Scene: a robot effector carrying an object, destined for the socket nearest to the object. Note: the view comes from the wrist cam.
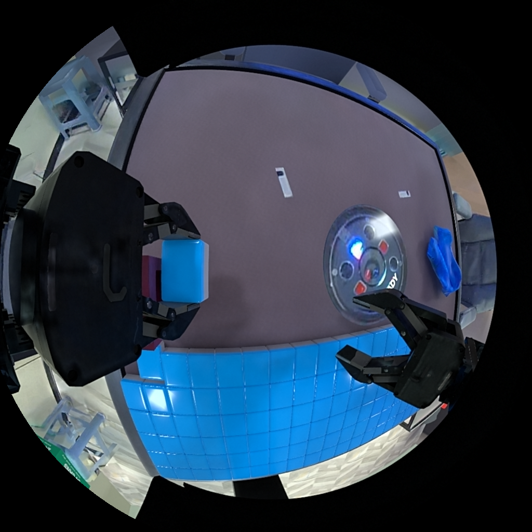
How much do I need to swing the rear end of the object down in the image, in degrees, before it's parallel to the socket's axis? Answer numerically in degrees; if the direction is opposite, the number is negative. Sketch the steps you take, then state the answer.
Leading end at (167, 270)
30 mm back along its center line: (198, 271)
If it were straight, that would be at (199, 270)
The difference has a component of 0.8 px down in the image
At about 1.13 px/mm, that's 0.8 / 1.13 = 0.7 mm
Its rear end leans asin(0.7 / 30) = 1° that way, so its leading end points up in the image
Answer: -1
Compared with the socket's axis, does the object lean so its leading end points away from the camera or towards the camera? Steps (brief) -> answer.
If it were straight, the object would be seen about 75° from end-on
It's seen about 65° from end-on
Its rear end leans 75 - 65 = 10° towards the camera, so its leading end points away from the camera
Answer: away
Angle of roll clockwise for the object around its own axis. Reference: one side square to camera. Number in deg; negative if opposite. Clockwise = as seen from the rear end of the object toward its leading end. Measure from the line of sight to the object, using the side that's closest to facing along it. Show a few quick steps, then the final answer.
Across its leading end, its midline runs from (167, 298) to (168, 242)
Square to the camera, that would run from (167, 298) to (168, 242)
So it's rolled about 0°
Answer: 0
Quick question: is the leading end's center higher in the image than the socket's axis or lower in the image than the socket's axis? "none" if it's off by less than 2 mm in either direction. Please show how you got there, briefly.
Leading end at (167, 270), socket at (161, 299)
Gap along the axis ≈ 7.0 mm
Pushed straight in, it lands at (160, 270)
Its miss has a component of 28.6 px up in the image
Scale that way ≈ 1.1 px/mm
Offset = 28.6 / 1.1 = 26.0 mm
Answer: higher
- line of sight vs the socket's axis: 73 deg
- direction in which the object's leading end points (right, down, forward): [-1.00, -0.01, -0.06]
